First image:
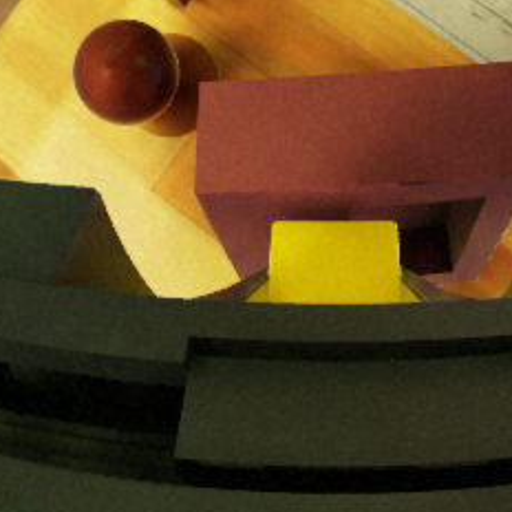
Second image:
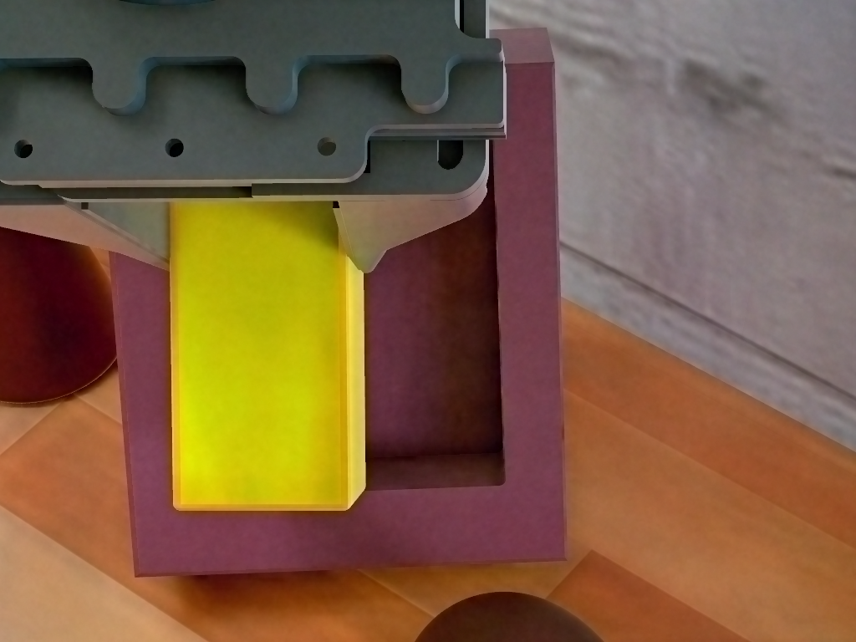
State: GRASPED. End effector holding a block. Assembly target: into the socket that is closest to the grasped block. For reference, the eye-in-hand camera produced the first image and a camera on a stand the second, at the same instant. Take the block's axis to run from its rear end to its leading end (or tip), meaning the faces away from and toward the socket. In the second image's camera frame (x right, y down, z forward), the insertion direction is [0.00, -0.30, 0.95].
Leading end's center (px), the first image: (335, 284)
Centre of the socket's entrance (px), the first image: (409, 246)
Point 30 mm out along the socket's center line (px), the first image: (421, 350)
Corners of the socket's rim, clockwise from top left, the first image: (349, 209), (487, 196), (452, 272), (350, 281)
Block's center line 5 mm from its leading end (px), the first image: (335, 300)
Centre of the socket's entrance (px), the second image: (405, 317)
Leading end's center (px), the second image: (280, 316)
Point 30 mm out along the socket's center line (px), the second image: (404, 372)
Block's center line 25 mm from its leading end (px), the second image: (261, 324)
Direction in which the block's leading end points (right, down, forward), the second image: [0.07, -0.05, 1.00]
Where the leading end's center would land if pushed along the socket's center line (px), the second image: (283, 298)
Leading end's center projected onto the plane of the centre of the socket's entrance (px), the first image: (333, 247)
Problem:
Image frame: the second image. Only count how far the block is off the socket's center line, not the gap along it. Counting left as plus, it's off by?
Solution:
22 mm
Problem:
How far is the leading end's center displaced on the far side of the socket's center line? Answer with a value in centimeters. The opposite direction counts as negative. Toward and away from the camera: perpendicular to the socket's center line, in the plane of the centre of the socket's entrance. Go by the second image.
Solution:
-0.2
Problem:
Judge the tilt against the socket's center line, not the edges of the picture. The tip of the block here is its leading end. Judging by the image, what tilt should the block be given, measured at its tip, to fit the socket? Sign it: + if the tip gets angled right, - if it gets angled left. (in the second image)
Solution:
-5°
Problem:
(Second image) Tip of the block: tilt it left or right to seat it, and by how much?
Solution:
Left by 5°
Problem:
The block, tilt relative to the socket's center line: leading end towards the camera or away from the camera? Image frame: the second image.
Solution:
Away
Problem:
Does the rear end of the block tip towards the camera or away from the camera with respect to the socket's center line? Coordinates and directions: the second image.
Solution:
Towards
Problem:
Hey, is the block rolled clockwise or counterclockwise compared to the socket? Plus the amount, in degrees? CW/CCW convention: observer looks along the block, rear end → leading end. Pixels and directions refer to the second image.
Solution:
Clockwise, 1 degree
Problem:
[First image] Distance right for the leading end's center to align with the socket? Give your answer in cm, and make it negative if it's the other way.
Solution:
2.1
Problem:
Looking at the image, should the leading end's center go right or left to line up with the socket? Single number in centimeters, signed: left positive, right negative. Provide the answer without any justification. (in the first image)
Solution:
-2.1
